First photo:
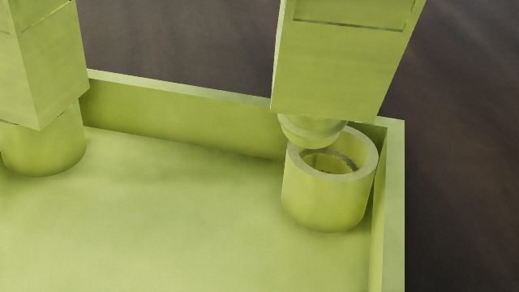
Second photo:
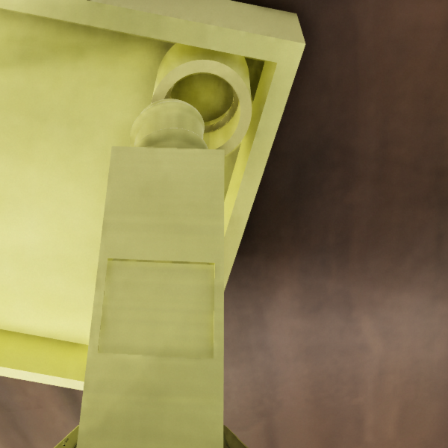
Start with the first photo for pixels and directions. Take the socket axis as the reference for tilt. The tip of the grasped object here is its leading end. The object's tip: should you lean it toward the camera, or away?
toward
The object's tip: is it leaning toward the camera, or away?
away
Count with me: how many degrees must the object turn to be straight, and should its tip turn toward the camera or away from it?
18 degrees, toward the camera.
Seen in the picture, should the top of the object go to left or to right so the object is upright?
left
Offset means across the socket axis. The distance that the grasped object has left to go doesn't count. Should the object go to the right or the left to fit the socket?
It should go to the right.
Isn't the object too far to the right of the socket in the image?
No
